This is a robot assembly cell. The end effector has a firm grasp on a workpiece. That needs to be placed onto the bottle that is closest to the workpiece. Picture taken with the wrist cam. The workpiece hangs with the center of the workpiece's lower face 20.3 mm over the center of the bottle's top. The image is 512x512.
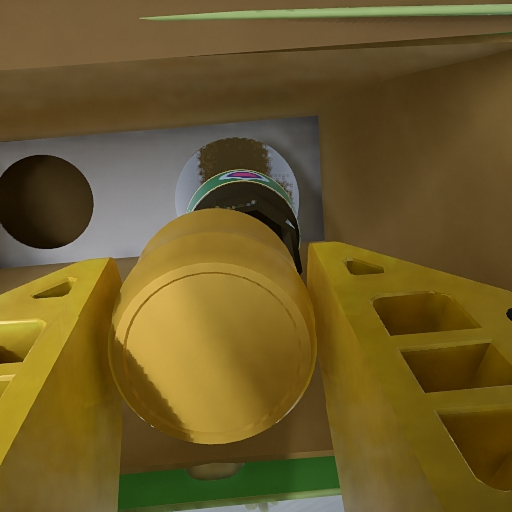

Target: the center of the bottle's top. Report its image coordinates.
(246, 260)

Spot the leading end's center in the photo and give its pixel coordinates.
(216, 287)

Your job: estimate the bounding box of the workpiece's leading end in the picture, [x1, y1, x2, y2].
[135, 208, 296, 361]

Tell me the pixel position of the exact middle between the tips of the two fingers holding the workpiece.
(211, 270)

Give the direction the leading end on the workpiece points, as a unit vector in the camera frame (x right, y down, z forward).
[-0.05, -0.25, 0.97]

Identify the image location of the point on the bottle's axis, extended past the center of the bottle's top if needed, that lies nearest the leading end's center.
(249, 280)

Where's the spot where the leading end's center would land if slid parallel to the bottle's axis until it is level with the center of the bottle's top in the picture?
(218, 266)

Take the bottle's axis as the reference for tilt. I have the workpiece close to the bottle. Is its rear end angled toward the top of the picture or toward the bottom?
Bottom

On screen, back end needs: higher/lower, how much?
Higher, 3°

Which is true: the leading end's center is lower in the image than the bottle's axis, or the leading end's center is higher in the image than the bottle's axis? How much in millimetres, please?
Lower, 1 mm

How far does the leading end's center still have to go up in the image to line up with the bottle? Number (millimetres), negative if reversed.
+1

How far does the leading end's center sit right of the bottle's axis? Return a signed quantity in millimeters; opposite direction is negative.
-7

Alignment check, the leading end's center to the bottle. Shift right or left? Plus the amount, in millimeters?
Right, 7 mm
